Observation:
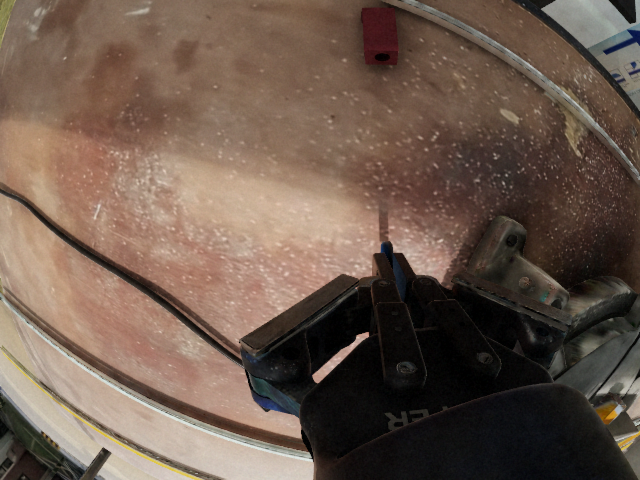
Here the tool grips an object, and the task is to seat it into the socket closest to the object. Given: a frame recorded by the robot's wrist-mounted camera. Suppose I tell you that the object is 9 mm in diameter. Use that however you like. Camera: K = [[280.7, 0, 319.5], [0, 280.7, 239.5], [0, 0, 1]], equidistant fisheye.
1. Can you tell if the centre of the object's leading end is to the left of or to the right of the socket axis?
right
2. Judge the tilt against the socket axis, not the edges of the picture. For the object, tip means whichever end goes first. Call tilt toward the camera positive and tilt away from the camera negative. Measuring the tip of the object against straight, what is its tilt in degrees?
-15.7°
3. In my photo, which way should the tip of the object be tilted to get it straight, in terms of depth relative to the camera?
Toward the camera
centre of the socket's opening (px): (382, 57)
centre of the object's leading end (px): (386, 241)
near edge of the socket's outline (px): (382, 53)
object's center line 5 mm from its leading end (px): (386, 249)
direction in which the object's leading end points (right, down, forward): [0.00, -0.98, 0.19]
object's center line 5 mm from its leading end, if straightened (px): (386, 249)
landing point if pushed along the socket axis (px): (385, 57)
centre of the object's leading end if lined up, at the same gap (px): (383, 241)
